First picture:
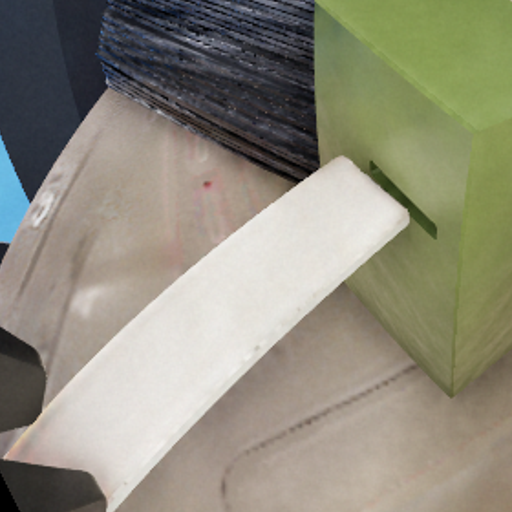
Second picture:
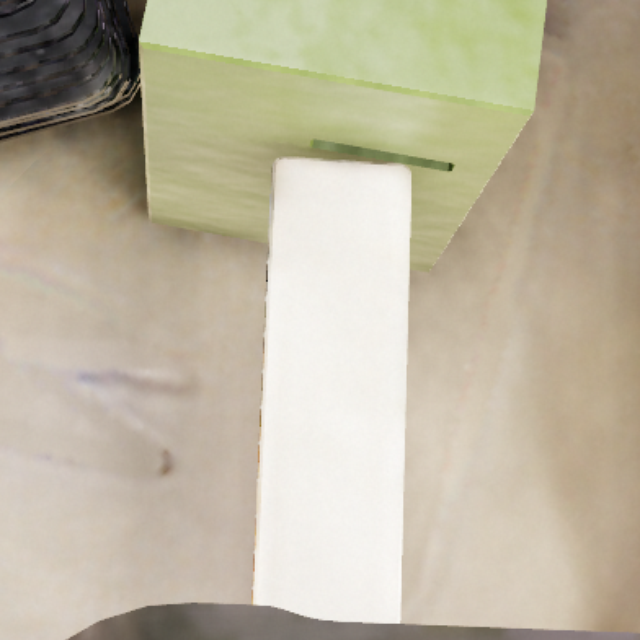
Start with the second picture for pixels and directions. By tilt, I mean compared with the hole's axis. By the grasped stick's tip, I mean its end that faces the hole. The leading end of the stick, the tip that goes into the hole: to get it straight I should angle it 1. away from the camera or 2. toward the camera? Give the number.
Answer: 1
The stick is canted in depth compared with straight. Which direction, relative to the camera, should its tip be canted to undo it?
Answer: Away from the camera
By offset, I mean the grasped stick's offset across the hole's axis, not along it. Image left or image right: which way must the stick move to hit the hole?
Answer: Image right
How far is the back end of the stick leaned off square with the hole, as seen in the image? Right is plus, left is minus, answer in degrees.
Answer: 7°
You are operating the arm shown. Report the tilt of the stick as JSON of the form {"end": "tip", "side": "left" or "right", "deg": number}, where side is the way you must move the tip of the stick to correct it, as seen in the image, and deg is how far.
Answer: {"end": "tip", "side": "right", "deg": 7}
